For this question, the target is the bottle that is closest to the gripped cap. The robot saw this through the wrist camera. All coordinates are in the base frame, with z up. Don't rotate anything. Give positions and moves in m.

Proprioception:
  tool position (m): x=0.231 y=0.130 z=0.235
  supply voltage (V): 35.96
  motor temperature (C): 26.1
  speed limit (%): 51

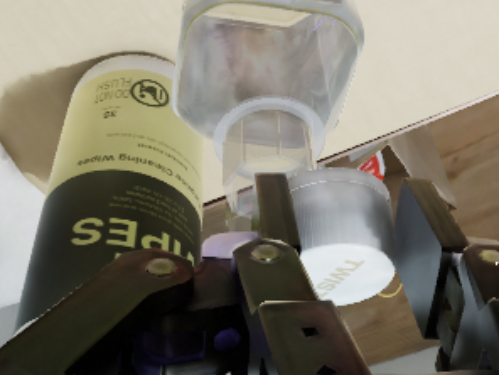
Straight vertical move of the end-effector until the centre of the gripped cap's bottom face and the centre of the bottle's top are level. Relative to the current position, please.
x=0.000 y=0.000 z=-0.010
